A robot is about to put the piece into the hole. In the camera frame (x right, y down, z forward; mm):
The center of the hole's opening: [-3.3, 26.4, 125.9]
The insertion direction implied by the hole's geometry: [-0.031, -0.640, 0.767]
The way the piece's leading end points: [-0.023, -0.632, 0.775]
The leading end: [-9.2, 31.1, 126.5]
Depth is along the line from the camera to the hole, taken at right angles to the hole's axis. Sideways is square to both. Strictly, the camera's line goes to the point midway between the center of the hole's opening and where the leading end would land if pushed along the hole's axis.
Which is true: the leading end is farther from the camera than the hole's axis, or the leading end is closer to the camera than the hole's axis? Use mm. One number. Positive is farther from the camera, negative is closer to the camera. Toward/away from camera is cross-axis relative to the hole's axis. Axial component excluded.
4.1
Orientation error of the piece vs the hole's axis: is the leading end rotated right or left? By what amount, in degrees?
right, 0.5 degrees
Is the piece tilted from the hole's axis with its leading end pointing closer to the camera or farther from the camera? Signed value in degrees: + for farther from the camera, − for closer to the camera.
0.6
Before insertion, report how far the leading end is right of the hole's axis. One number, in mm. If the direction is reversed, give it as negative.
-5.8
